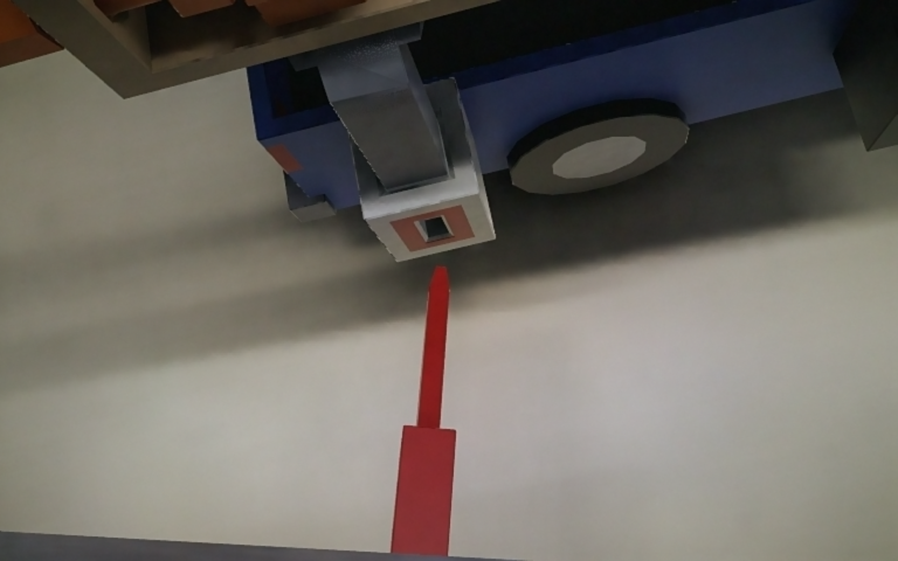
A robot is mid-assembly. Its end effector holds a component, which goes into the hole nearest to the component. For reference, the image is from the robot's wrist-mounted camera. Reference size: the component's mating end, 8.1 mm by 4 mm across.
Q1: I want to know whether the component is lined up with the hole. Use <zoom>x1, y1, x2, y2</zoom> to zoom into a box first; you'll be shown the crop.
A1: <zoom>280, 130, 530, 380</zoom>
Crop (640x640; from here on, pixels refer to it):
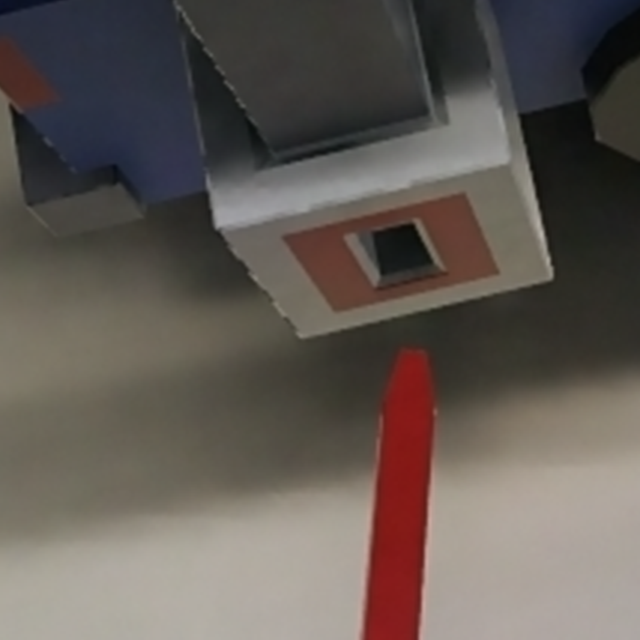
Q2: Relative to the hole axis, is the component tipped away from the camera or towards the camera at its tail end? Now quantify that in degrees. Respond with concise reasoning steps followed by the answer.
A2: If it were straight, the component would be seen about 75° from end-on
It's seen about 61° from end-on
Its tail end leans 75 - 61 = 14° towards the camera, so its leading end points away from the camera
=> towards, 14°
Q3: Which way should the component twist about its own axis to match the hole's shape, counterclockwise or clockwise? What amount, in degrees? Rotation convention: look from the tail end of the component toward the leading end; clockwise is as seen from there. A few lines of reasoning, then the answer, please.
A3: Across its leading end, its midline runs from [395, 365] to [426, 368]
Matched to the hole, that would run from [395, 367] to [426, 366]
So it's rolled about 14° clockwise
=> counterclockwise, 14°
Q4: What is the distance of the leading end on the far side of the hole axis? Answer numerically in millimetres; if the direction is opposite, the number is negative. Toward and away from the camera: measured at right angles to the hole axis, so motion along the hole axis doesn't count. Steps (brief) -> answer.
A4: Leading end at [411, 366], hole at [395, 254]
Gap along the axis ≈ 8.1 mm
Pushed straight in, it lands at [392, 269]
Its miss has a component of 14.4 px away from the camera
Scale that way ≈ 3.95 px/mm
Offset = 14.4 / 3.95 = 3.6 mm
=> 3.6
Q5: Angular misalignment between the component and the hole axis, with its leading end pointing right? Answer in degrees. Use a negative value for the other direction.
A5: 14
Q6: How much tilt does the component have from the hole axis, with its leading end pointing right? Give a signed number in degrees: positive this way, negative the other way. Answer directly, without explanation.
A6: 14
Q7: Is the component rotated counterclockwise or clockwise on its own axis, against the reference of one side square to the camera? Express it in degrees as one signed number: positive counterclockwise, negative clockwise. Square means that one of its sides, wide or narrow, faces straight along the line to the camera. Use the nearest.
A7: -2
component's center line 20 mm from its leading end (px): [391, 602]
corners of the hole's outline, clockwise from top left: [349, 236], [414, 221], [438, 271], [378, 285]
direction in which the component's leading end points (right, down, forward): [0.07, -0.88, 0.48]
